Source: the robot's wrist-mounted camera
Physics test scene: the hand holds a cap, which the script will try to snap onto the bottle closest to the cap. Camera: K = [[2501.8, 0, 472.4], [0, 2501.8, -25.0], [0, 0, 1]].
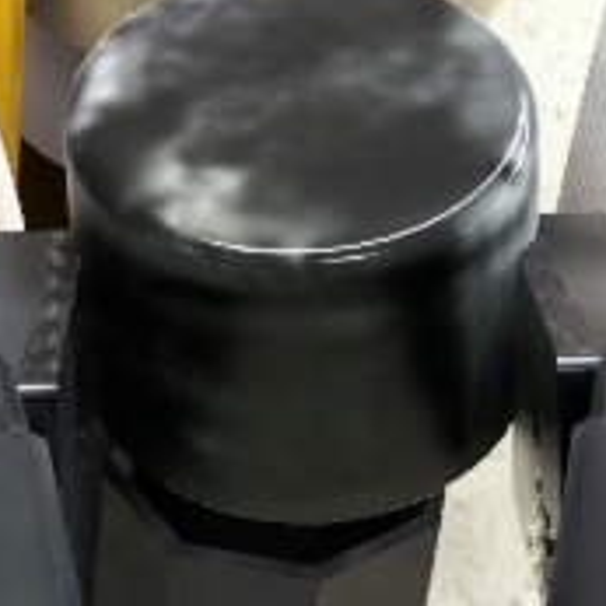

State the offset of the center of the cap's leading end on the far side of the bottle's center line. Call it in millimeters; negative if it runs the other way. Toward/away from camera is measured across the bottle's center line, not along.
0.8
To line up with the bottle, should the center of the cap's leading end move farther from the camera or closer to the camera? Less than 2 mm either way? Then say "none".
none
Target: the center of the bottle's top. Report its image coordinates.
(279,440)
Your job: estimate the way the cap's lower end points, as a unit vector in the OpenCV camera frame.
[-0.01, 0.80, 0.60]
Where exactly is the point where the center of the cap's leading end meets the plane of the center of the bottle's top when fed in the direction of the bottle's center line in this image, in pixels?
(298,435)
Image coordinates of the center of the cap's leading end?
(308,352)
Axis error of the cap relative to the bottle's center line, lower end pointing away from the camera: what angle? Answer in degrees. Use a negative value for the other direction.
3
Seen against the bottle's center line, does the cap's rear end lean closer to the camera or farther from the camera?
Closer
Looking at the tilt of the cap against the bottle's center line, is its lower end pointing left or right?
Right
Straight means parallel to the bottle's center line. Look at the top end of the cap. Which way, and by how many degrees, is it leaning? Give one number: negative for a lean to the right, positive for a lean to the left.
+7°
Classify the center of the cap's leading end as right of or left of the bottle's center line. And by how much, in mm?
1.4 mm right
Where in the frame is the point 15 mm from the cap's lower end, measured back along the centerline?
(303,202)
